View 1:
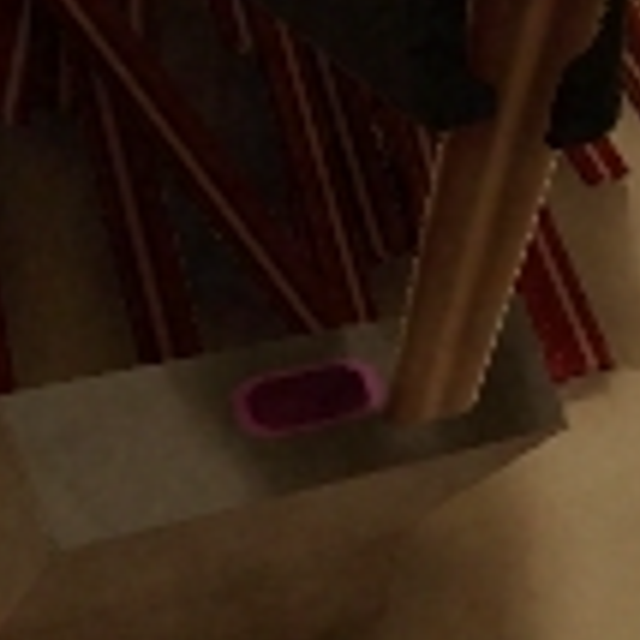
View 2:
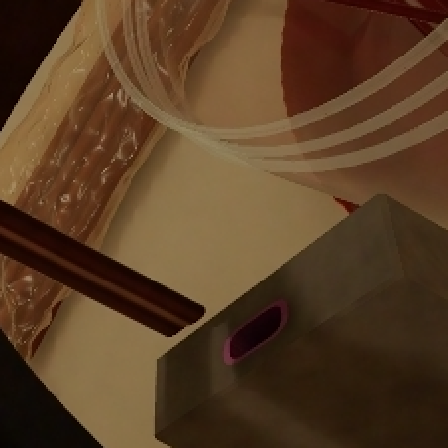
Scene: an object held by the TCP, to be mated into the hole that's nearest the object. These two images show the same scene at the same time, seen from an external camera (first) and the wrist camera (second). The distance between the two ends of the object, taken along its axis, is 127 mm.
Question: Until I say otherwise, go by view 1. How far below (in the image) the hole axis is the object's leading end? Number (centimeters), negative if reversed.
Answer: 0.1
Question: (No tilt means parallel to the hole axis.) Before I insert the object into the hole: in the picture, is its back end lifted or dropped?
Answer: Lifted
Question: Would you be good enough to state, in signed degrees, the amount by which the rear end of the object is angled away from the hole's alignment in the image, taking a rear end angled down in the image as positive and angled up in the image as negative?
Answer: -6°
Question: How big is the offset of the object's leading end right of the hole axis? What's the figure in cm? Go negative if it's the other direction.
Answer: 0.7
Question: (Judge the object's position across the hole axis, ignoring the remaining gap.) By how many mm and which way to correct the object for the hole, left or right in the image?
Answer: 7 mm left
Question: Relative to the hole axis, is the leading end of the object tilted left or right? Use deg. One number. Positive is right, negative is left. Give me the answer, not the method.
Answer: 9
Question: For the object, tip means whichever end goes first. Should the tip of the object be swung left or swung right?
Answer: It should be swung left.
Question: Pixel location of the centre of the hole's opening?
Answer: [308, 397]
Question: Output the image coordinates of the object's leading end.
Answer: [429, 409]
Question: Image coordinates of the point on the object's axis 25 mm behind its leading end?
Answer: [465, 274]
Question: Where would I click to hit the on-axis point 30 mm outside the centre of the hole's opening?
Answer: [417, 290]
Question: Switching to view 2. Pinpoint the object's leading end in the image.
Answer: [184, 321]
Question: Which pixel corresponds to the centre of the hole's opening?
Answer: [254, 332]
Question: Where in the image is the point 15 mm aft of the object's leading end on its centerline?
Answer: [76, 266]
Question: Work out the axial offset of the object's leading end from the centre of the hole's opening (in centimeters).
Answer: 0.4
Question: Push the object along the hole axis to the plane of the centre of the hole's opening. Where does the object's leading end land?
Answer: [213, 337]
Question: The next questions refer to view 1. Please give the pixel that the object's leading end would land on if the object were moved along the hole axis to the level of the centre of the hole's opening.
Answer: [415, 419]
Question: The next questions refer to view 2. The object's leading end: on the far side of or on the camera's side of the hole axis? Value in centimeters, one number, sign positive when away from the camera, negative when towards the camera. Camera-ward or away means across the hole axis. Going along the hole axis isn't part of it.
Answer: 0.7
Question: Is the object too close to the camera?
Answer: No.
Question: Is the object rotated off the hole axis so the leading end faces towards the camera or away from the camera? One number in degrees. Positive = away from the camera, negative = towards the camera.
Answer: 11
